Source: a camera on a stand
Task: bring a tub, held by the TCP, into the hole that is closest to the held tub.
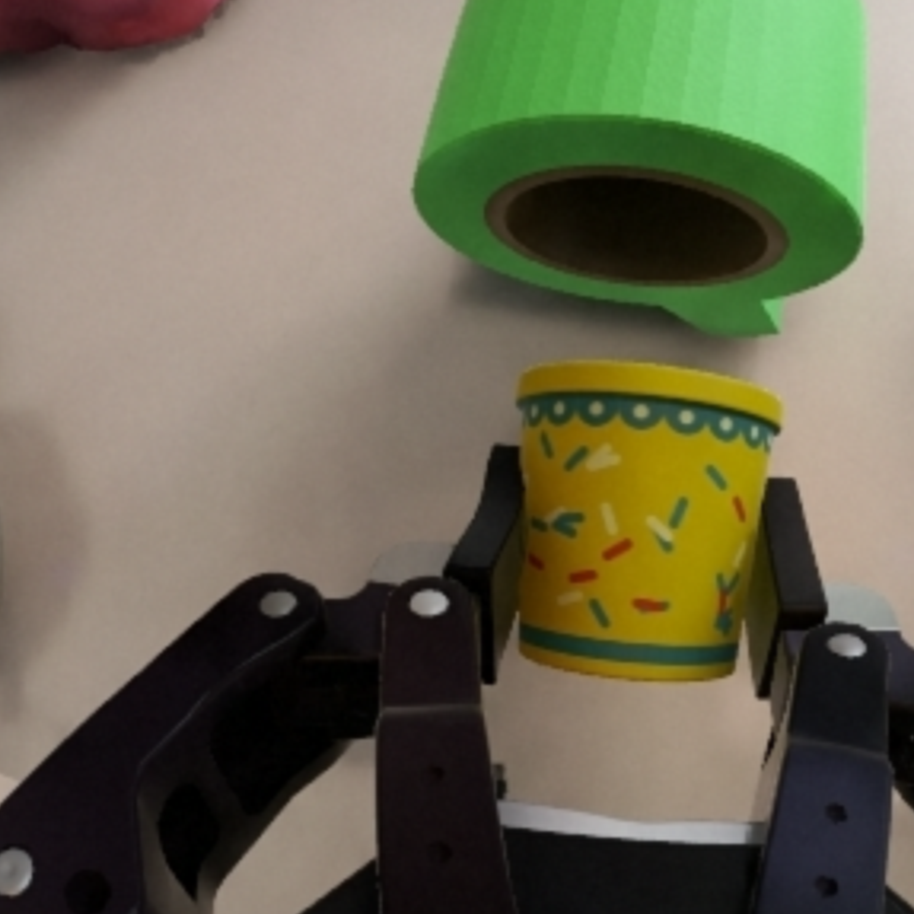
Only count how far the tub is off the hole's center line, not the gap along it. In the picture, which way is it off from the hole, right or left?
right
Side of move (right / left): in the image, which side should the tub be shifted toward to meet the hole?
Left
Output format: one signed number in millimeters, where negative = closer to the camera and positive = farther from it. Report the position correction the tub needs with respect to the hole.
-2.7
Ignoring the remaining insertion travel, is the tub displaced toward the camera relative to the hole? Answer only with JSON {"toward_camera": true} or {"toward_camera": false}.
{"toward_camera": false}
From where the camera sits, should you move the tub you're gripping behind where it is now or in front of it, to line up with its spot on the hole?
In front
